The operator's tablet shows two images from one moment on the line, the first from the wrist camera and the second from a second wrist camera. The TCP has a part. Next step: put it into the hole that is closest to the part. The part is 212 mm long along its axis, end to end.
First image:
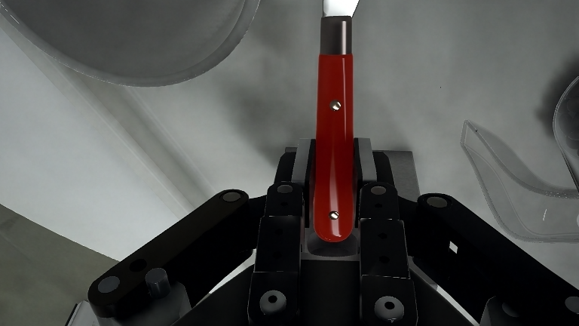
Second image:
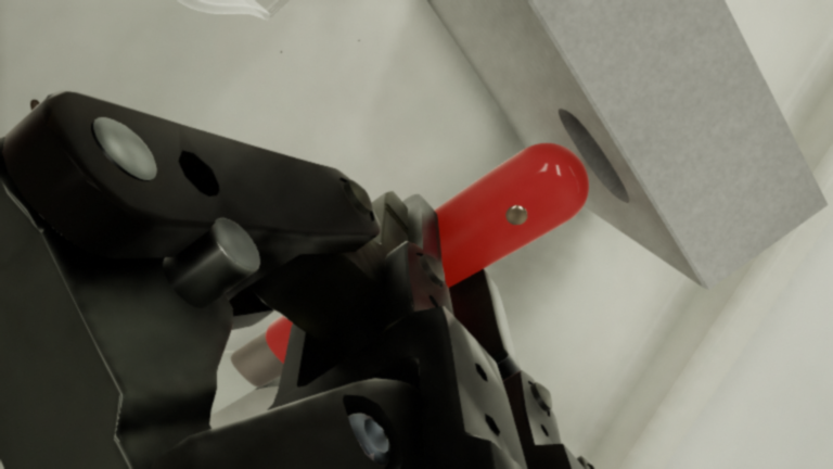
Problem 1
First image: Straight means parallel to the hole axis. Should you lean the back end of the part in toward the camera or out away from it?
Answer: toward

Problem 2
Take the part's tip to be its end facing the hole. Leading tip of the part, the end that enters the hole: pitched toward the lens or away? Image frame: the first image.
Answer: Toward the lens

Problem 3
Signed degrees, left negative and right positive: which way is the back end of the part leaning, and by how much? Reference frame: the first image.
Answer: -2°

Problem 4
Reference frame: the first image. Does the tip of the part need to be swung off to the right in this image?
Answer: No.
